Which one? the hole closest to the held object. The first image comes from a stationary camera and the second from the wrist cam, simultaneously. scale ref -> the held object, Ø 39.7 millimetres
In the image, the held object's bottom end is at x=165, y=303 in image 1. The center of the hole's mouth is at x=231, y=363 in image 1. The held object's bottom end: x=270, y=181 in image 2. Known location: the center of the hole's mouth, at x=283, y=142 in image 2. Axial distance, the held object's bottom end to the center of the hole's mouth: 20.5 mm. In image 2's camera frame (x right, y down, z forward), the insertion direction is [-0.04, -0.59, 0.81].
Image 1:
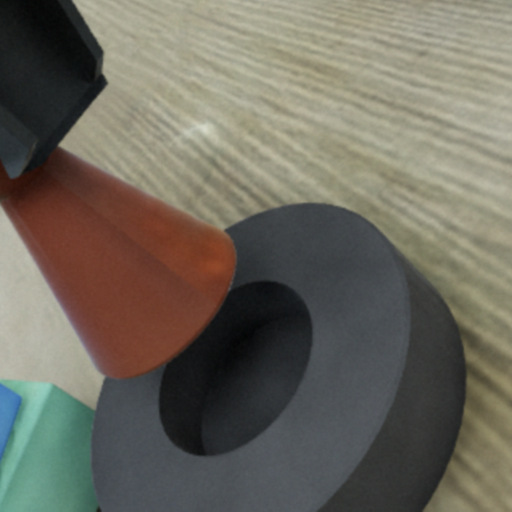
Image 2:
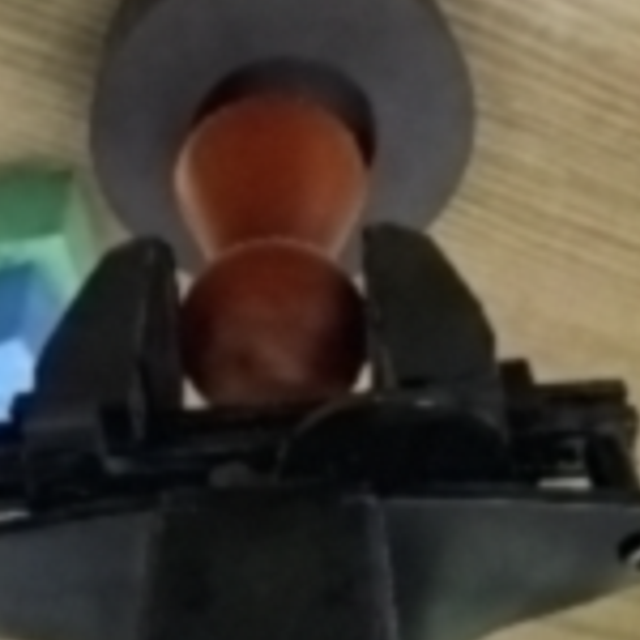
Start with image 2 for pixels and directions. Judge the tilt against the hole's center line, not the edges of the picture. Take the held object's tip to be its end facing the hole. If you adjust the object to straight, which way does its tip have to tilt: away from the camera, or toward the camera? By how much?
Toward the camera, 6 degrees
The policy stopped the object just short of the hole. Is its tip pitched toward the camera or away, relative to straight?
Its tip is pitched away from the camera.
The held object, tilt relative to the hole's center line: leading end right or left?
right
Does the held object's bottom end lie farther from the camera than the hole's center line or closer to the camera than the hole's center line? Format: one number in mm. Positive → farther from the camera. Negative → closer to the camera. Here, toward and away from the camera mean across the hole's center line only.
-3.3
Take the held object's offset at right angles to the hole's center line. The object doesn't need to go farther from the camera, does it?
Yes, it does.
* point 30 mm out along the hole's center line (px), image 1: x=140, y=293
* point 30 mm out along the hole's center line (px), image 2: x=294, y=217
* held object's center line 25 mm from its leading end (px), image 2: x=271, y=240
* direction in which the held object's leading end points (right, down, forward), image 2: [0.02, -0.51, 0.86]
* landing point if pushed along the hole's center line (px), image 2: x=264, y=132
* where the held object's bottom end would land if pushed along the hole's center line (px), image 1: x=224, y=349
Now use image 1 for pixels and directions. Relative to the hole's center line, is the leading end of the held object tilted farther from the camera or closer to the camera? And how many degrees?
5° closer
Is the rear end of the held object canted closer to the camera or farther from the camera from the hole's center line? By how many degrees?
5° farther
